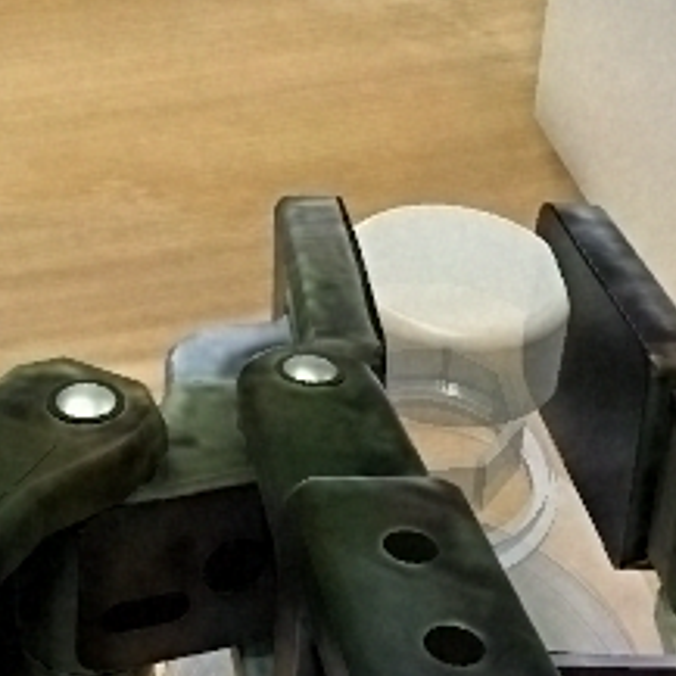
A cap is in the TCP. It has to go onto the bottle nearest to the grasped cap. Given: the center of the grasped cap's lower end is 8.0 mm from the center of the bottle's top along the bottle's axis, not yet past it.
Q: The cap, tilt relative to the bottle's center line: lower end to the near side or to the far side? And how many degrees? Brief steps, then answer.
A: Lower end at (441, 349)
10 mm back along its center line: (451, 273)
If it were straight, that would be at (447, 282)
The difference has a component of 10.3 px to the far side
At about 6.57 px/mm, that's 10.3 / 6.57 = 1.6 mm
Its rear end leans asin(1.6 / 10) = 9° that way, so its lower end points to the near side
Final answer: Near side, 9°
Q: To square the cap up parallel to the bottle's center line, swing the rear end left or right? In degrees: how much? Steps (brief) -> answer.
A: Lower end at (441, 349)
10 mm back along its center line: (451, 273)
If it were straight, that would be at (447, 282)
The difference has a component of 3.6 px right
At about 9.74 px/mm, that's 3.6 / 9.74 = 0.4 mm
Its rear end leans asin(0.4 / 10) = 2° that way, so its lower end points left
Final answer: Left, 2°
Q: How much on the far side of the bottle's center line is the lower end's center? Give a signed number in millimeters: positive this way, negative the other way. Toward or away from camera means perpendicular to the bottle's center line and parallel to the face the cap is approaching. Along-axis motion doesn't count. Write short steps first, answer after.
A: Lower end at (441, 349), bottle at (432, 401)
Gap along the axis ≈ 8.0 mm
Pushed straight on, it lands at (437, 400)
Its miss has a component of 1.7 px to the far side
Scale that way ≈ 6.76 px/mm
Offset = 1.7 / 6.76 = 0.3 mm
Final answer: +0.3
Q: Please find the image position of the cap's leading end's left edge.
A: (324, 332)
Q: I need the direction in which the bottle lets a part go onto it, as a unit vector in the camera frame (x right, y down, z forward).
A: [0.05, 0.81, 0.59]
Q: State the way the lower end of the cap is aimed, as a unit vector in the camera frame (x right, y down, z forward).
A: [-0.02, 0.89, 0.46]
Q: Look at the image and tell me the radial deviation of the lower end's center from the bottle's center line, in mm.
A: 0.5 mm
